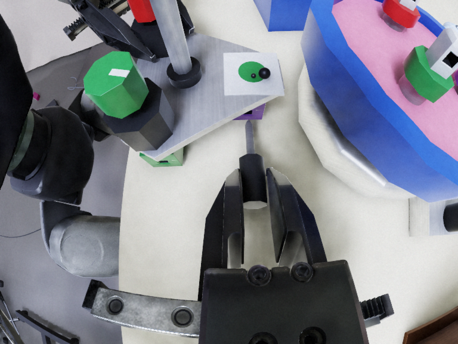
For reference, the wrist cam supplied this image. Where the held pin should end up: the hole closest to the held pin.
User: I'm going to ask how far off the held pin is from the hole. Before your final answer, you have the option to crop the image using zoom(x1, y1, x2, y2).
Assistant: zoom(200, 70, 300, 170)
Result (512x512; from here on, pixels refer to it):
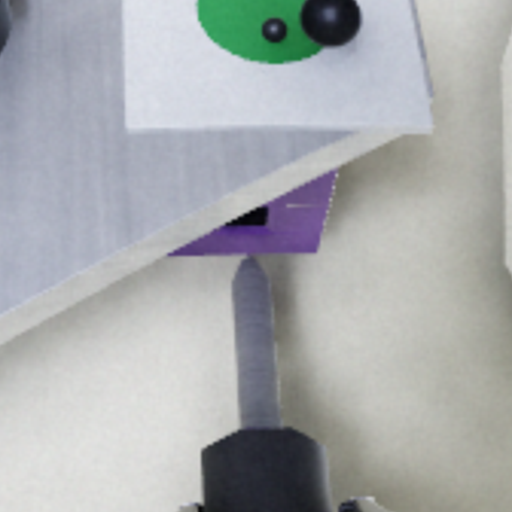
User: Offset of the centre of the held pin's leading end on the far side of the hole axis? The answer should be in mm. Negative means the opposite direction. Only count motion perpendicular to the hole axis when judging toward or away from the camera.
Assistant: -4.0
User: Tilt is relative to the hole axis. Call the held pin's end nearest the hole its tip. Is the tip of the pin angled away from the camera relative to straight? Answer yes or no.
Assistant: yes
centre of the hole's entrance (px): (245, 219)
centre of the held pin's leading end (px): (249, 260)
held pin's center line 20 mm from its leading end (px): (258, 390)
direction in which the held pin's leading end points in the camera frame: [-0.01, -0.89, 0.45]
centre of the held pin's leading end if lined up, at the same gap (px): (249, 274)
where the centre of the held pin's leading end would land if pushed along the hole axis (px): (245, 204)
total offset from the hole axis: 4.0 mm
